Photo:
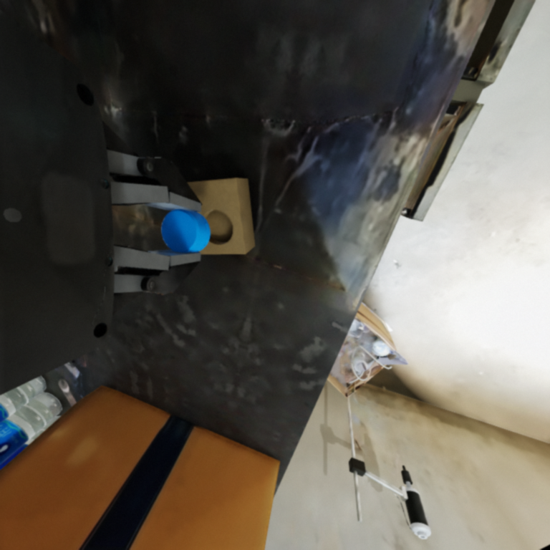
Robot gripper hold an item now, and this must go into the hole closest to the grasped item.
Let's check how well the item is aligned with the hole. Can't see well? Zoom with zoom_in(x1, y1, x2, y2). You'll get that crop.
zoom_in(150, 170, 260, 280)
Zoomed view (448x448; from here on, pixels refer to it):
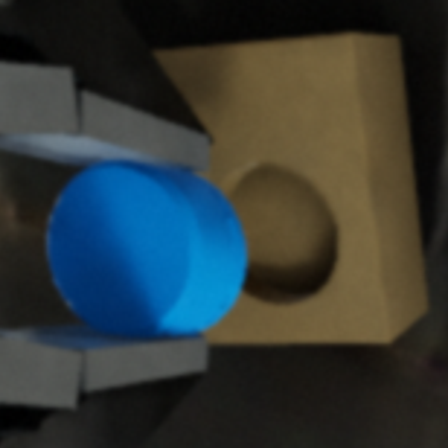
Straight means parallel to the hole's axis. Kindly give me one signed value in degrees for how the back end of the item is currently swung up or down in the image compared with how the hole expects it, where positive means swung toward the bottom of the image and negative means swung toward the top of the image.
-12°
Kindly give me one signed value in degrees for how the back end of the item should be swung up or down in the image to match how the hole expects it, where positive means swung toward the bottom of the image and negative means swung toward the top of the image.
+12°
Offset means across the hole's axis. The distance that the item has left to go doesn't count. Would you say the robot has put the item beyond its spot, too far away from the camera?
No
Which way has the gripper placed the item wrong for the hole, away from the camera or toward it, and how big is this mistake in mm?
Toward the camera, 1 mm.
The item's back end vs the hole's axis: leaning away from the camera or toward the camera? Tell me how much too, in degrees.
toward, 4°
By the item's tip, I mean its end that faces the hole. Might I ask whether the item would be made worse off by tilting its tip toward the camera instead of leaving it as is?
No
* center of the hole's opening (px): (272, 235)
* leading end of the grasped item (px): (173, 253)
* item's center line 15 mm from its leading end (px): (120, 250)
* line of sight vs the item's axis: 33°
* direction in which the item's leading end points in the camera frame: [0.22, -0.16, 0.96]
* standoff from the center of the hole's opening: 38 mm
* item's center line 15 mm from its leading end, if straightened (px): (122, 270)
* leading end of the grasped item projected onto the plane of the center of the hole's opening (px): (270, 219)
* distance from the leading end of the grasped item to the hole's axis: 4 mm
